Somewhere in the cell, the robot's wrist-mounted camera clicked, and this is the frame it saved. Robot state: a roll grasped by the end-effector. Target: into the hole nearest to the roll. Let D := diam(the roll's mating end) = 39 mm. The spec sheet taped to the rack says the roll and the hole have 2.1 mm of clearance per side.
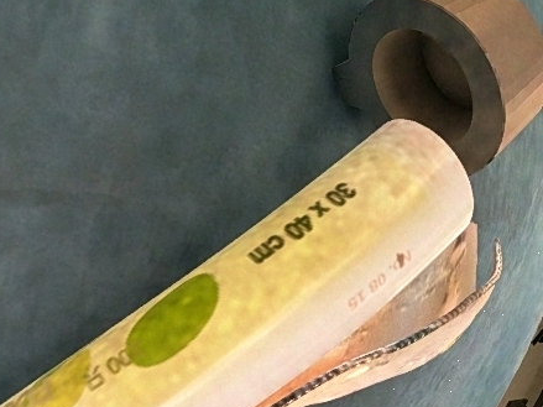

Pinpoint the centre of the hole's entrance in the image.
[420, 89]
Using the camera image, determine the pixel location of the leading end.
[426, 174]
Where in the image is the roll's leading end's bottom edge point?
[460, 229]
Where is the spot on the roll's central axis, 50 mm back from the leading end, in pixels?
[311, 270]
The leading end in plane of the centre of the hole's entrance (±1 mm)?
No
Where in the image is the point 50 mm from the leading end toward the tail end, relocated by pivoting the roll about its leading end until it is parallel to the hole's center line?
[317, 260]
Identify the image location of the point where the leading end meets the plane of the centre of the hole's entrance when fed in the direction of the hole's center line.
[469, 138]
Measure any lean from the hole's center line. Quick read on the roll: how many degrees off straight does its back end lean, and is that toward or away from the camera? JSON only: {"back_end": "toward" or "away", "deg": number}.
{"back_end": "away", "deg": 9}
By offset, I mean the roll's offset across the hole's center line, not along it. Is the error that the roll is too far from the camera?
No
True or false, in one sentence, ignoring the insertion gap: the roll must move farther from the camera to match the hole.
True, it must move farther from the camera.
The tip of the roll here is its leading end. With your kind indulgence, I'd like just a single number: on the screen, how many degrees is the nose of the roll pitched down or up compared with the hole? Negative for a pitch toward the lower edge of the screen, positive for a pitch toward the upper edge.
+3°
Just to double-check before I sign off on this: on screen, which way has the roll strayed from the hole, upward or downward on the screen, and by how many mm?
Downward, 23 mm
